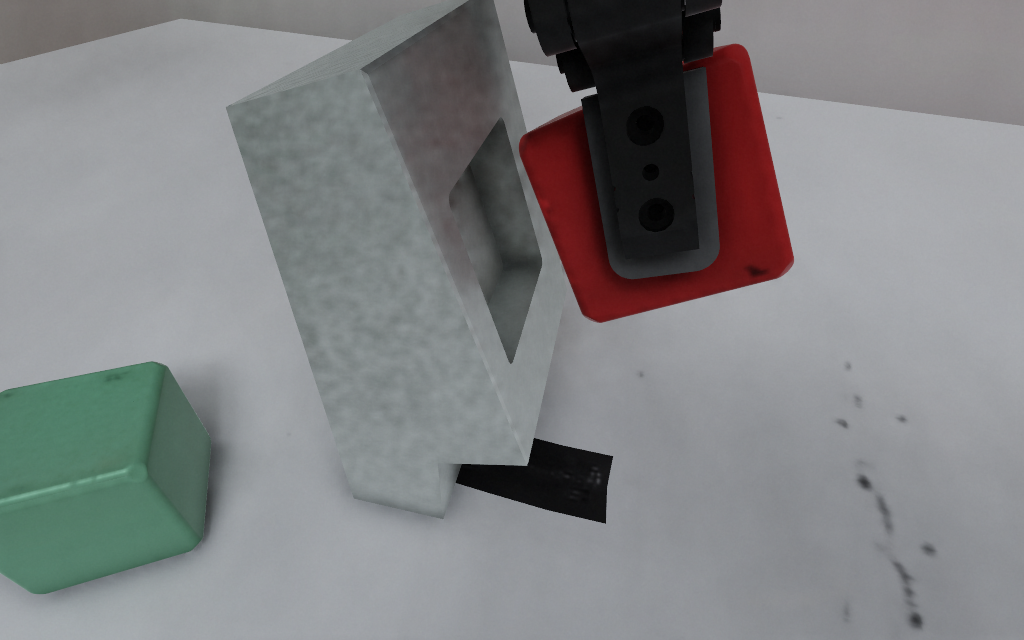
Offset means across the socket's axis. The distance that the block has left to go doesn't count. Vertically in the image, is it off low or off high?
High

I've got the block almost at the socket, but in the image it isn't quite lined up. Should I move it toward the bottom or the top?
bottom

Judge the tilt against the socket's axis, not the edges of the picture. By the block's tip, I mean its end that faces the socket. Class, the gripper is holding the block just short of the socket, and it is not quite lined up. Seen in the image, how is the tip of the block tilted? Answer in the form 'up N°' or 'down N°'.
down 11°

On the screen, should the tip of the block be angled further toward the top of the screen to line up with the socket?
Yes

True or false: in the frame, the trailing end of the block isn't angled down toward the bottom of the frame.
True

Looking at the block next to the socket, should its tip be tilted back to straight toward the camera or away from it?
Its tip should be tilted back toward the camera.

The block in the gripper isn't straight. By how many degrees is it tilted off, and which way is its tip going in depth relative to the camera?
2°, tip away from the camera

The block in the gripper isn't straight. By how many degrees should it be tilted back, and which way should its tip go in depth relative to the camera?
2°, tip toward the camera
